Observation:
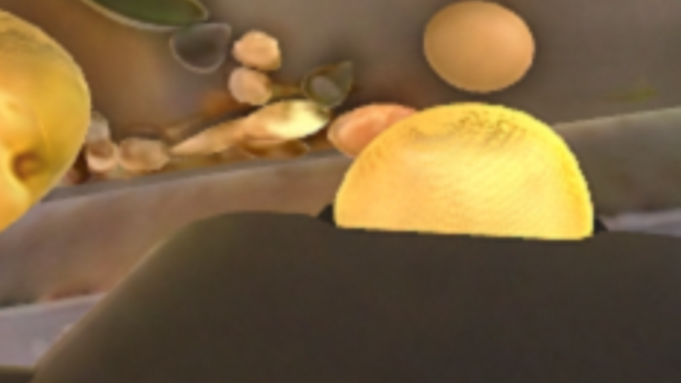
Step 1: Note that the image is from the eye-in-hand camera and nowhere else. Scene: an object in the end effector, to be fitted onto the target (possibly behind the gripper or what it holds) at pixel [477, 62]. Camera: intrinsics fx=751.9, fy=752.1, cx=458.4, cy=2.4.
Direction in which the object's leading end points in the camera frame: [0.04, -0.30, 0.95]
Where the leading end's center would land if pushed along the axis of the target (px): (477, 90)

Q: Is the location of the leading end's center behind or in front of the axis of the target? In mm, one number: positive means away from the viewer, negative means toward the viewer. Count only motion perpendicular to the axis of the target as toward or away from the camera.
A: 9.0

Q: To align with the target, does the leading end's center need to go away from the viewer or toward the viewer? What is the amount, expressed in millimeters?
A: 9.0 mm toward
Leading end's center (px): (467, 233)
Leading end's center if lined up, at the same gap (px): (466, 198)
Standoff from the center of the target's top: 63.1 mm

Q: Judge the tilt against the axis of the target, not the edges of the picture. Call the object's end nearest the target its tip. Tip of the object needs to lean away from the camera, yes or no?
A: No

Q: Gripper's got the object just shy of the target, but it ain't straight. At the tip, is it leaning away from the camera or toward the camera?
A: Away
